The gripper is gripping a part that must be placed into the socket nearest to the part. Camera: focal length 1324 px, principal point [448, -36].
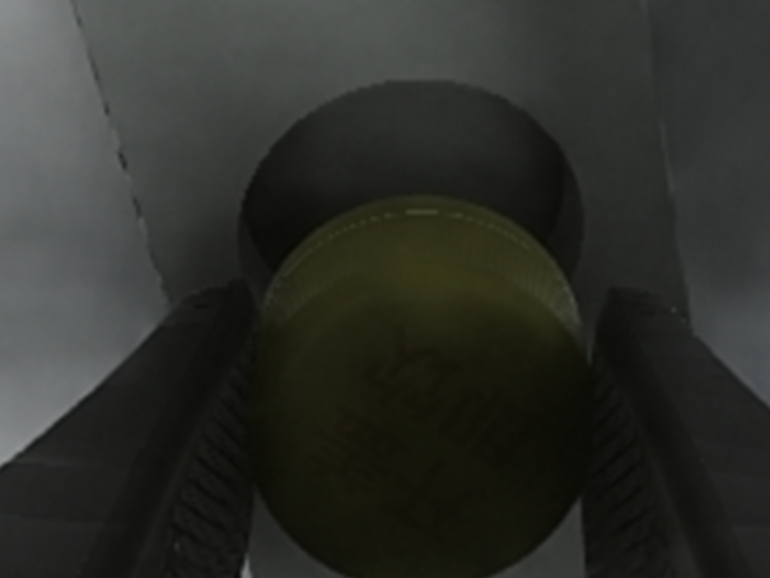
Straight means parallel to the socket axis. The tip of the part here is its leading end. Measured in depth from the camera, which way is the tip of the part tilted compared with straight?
Away from the camera
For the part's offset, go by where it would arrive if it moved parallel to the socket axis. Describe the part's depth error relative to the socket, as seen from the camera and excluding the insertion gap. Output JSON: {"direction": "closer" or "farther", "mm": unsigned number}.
{"direction": "farther", "mm": 8.0}
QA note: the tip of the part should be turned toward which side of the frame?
Left
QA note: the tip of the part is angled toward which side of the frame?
Right
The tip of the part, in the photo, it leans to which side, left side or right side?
right
